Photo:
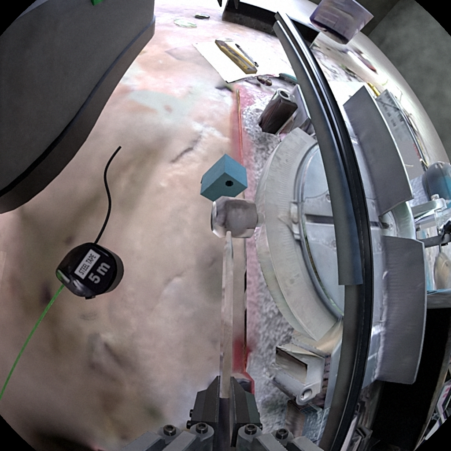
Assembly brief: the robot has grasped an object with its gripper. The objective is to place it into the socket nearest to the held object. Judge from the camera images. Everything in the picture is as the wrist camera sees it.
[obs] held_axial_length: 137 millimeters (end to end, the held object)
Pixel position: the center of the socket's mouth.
(229, 183)
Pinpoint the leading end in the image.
(228, 232)
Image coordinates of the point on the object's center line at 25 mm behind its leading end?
(228, 257)
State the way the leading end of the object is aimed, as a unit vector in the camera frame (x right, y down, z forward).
[0.02, -0.84, 0.54]
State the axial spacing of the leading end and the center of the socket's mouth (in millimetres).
71.7
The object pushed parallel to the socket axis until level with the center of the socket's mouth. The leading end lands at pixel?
(229, 179)
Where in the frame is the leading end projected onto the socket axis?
(228, 236)
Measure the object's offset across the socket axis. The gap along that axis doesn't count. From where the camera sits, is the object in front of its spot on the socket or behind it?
in front
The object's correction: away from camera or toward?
Away from the camera.
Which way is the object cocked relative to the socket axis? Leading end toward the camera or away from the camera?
toward
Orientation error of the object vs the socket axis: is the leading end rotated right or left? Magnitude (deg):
0°
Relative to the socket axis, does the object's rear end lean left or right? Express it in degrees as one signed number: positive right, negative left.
0
